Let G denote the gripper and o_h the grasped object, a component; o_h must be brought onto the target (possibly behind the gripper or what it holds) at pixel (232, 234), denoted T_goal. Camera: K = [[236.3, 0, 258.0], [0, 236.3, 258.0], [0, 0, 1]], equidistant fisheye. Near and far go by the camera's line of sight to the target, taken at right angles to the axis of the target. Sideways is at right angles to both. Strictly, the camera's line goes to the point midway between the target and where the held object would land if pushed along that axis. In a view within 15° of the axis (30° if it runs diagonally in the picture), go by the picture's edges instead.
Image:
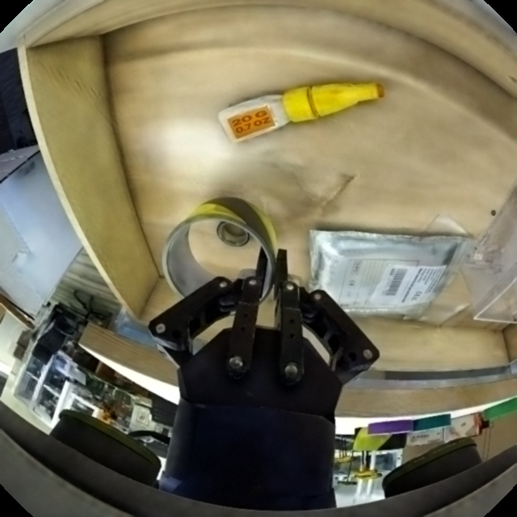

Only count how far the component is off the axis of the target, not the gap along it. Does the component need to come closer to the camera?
No.
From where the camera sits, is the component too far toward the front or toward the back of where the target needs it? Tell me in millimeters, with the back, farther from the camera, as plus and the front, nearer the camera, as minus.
-7 mm
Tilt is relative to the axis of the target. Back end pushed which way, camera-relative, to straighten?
Away from the camera.
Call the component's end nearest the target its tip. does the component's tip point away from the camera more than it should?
yes
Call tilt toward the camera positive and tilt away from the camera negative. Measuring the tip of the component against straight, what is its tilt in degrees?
-21°
